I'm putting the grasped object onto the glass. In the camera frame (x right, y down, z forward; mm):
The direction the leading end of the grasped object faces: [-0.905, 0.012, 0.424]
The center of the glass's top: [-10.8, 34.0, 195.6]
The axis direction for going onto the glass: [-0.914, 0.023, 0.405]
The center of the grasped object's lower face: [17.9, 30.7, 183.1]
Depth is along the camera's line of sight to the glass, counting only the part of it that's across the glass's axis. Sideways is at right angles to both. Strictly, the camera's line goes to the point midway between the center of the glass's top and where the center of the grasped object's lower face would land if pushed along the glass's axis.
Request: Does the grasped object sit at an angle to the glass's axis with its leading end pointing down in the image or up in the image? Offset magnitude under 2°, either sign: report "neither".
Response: neither

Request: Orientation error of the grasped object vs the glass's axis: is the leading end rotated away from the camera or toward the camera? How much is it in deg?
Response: Away, 1.1°

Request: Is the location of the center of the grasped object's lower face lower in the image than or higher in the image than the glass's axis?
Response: Higher
